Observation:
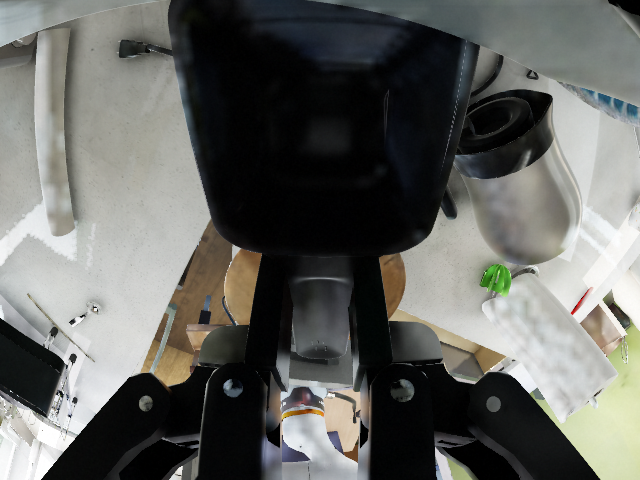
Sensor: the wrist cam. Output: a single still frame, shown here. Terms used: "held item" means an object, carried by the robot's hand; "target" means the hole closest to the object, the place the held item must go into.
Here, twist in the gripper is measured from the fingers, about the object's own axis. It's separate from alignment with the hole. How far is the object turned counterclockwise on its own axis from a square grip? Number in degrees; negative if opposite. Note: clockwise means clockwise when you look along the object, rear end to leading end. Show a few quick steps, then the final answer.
Across its leading end, its midline runs from (309, 355) to (332, 356)
Square in the fingers, that would run from (309, 356) to (332, 356)
So it's rolled about 1° clockwise
Answer: -1

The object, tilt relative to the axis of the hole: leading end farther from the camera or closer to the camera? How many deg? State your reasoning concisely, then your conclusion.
Leading end at (320, 356)
50 mm back along its center line: (322, 324)
If it were straight, that would be at (372, 332)
The difference has a component of 36.0 px closer to the camera
At about 2.22 px/mm, that's 36.0 / 2.22 = 16.2 mm
Its rear end leans asin(16.2 / 50) = 19° that way, so its leading end points farther from the camera
Answer: farther, 19 degrees

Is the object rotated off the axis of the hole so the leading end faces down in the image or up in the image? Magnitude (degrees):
down, 13 degrees

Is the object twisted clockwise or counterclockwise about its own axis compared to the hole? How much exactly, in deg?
counterclockwise, 1 degree

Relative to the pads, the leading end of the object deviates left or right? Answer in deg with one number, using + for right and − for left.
-2
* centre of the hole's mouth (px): (314, 355)
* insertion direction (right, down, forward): [-0.39, 0.51, 0.77]
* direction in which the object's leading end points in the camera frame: [-0.01, 0.59, 0.81]
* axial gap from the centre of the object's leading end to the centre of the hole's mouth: 6.9 mm
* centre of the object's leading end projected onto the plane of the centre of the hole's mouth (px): (315, 358)
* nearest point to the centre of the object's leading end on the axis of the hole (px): (319, 353)
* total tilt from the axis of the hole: 23 degrees
